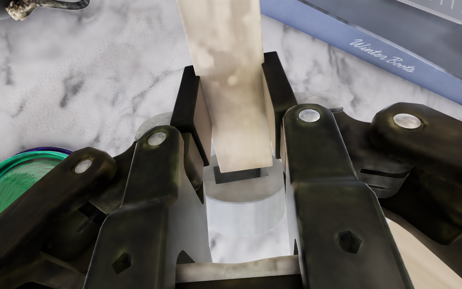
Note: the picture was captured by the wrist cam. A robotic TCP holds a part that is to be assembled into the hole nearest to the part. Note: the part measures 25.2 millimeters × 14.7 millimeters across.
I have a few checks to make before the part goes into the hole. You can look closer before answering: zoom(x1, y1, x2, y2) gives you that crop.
zoom(160, 0, 400, 240)
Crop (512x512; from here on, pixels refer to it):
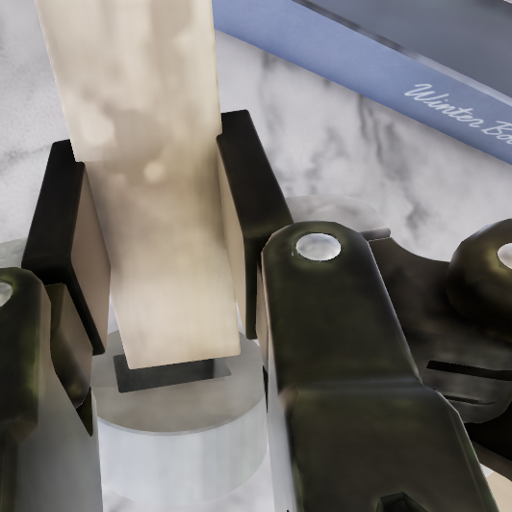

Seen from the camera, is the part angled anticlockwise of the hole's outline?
No

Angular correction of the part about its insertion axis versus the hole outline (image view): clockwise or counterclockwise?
counterclockwise

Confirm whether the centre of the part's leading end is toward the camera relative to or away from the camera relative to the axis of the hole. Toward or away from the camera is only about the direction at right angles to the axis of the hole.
Toward

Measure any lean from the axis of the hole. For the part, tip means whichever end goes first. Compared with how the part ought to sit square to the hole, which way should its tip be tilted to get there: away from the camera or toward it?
Toward it

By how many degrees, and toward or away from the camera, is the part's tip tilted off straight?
7 degrees, away from the camera.

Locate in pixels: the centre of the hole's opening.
(169, 365)

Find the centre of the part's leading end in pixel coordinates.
(182, 343)

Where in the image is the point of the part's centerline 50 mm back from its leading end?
(145, 124)

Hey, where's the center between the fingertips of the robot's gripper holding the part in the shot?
(155, 172)

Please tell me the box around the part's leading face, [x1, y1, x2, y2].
[129, 317, 241, 370]

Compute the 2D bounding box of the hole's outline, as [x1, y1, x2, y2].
[112, 340, 232, 393]

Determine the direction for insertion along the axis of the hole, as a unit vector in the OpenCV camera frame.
[0.07, 0.89, 0.46]

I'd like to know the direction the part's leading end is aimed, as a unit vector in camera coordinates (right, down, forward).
[0.17, 0.82, 0.55]

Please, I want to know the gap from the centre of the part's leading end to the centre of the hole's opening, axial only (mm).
7.0 mm

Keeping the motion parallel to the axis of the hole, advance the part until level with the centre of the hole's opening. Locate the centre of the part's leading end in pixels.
(183, 367)
